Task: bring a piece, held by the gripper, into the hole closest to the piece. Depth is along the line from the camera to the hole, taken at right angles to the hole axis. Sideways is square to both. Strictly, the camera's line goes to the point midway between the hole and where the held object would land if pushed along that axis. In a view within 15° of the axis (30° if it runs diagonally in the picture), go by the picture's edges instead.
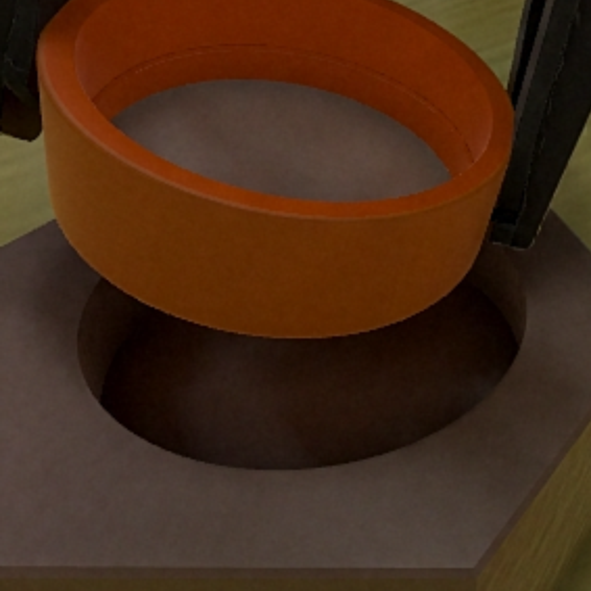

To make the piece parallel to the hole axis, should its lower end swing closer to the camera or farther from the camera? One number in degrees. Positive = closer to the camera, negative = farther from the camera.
+5

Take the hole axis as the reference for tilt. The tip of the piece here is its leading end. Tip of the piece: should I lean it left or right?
Right.

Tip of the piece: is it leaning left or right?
Left.

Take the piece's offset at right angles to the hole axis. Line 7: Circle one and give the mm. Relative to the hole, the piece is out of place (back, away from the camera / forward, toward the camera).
Back, away from the camera, 13.2 mm

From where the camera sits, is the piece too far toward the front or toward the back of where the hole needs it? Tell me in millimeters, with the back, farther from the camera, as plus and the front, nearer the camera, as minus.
+13.2 mm
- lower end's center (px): (286, 197)
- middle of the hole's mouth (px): (319, 303)
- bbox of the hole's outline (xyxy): [78, 185, 526, 470]
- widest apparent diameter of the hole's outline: 451 px
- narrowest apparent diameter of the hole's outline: 282 px
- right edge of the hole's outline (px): (521, 280)
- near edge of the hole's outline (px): (339, 464)
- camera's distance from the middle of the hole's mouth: 11.7 cm
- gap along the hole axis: 6.8 mm
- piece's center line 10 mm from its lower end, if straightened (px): (278, 129)
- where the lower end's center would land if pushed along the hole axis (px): (291, 239)
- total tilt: 12 degrees
